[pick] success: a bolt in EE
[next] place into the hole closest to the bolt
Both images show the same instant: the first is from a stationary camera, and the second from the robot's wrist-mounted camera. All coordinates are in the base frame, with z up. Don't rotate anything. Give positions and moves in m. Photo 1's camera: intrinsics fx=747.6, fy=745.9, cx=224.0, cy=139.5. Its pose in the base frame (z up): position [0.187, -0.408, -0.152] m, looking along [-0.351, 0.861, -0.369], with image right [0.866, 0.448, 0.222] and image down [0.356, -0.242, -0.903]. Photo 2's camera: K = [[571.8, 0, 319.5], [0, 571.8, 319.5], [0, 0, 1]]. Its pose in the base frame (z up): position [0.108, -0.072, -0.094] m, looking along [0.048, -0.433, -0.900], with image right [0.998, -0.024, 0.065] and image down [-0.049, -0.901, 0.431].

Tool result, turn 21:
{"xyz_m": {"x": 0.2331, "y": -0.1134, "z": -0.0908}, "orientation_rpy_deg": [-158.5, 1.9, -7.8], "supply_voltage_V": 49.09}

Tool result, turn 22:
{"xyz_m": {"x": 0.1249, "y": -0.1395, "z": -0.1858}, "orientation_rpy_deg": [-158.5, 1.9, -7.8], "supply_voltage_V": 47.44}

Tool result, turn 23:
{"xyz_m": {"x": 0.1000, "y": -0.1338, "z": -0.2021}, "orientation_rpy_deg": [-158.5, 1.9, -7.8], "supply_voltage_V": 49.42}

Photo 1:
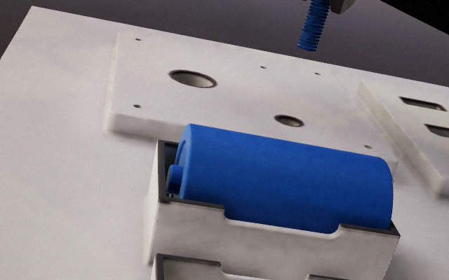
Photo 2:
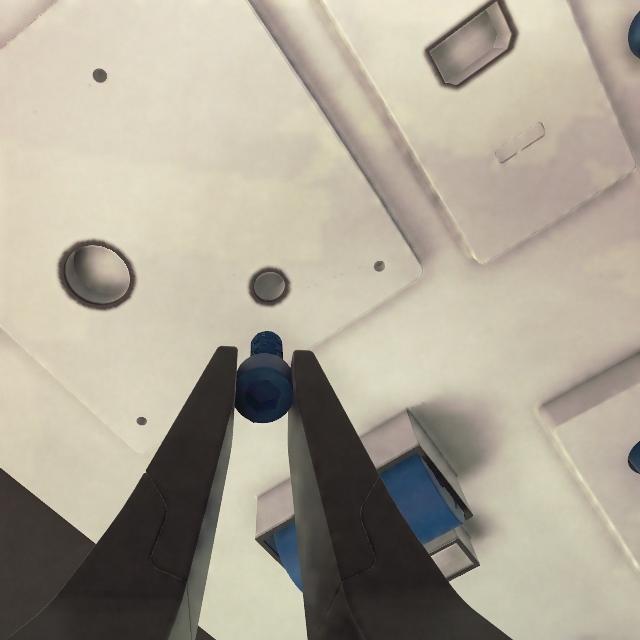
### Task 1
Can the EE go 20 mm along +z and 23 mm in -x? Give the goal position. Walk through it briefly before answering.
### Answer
Now at {"x": 0.1000, "y": -0.1338, "z": -0.2021}
Move by {"x": -0.0230, "y": 0.0000, "z": 0.0200}
x: 0.1000 - 0.0230 = 0.0770
y: -0.1338 + 0.0000 = -0.1338
z: -0.2021 + 0.0200 = -0.1821
=> {"x": 0.0770, "y": -0.1338, "z": -0.1821}
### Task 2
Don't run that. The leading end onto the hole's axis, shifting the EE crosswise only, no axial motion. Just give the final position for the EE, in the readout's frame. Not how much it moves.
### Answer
{"x": 0.1004, "y": -0.1310, "z": -0.2021}
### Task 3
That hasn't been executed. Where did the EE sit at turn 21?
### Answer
{"x": 0.2331, "y": -0.1134, "z": -0.0908}
